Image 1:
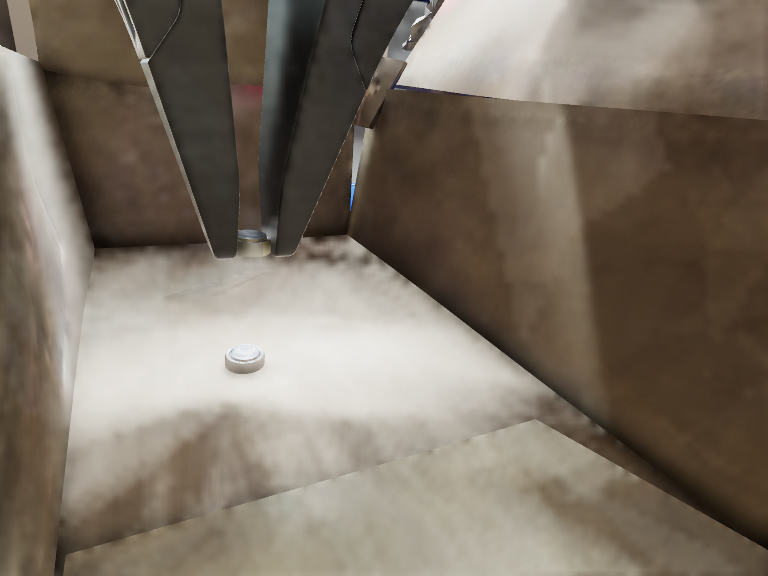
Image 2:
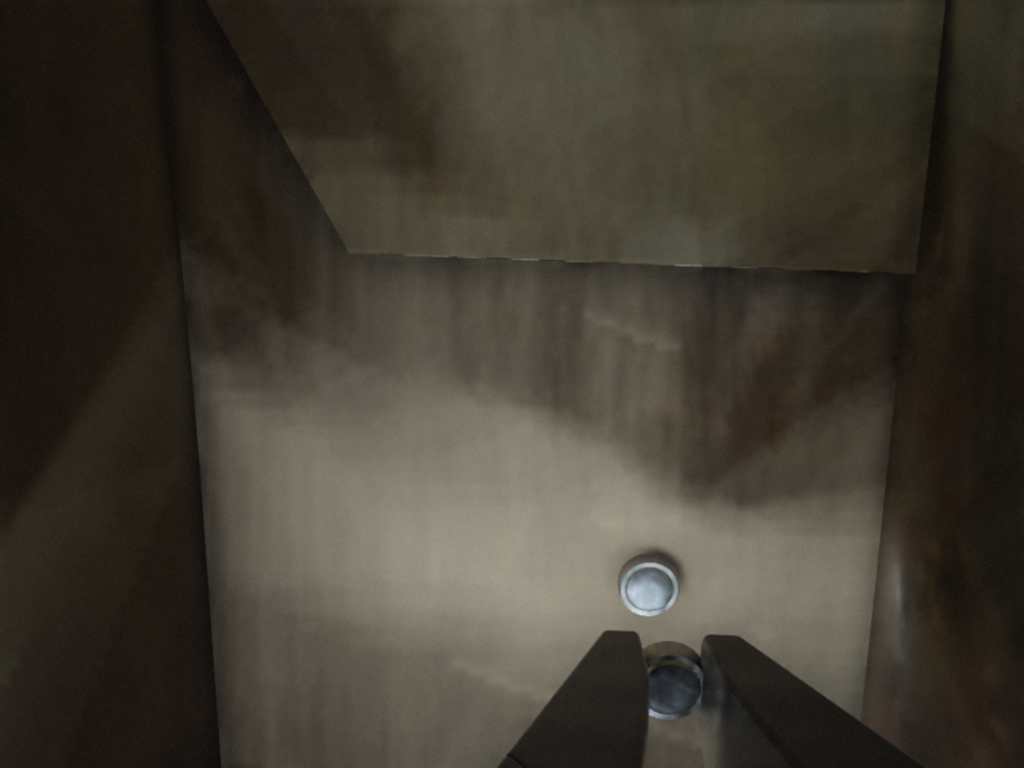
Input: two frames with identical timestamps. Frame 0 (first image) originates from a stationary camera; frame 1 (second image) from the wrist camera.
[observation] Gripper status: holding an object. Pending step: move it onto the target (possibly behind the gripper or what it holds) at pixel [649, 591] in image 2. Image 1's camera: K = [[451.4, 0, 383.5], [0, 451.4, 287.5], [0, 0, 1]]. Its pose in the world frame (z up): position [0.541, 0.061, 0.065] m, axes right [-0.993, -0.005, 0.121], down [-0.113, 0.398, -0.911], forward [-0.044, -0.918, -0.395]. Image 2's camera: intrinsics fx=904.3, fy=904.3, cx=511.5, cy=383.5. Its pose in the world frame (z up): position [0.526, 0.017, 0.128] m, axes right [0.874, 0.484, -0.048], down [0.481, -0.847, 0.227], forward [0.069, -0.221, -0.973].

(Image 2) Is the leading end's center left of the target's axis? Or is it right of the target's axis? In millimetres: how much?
0.1 mm left
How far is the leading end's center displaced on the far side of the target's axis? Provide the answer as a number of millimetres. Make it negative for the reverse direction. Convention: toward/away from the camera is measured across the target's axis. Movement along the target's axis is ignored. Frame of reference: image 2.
-1.9
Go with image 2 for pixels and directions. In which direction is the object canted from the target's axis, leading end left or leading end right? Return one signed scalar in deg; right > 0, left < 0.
0.9
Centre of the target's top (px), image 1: (245, 350)
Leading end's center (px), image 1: (249, 250)
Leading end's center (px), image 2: (667, 673)
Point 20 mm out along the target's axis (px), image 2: (666, 665)
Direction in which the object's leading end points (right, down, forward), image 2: [0.06, -0.24, 0.97]
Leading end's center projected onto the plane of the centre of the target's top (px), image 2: (646, 579)
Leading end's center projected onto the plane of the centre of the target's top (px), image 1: (249, 354)
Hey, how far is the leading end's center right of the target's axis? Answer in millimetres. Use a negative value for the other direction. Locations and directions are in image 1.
0.9
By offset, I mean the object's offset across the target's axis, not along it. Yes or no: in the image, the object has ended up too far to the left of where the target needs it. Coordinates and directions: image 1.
No
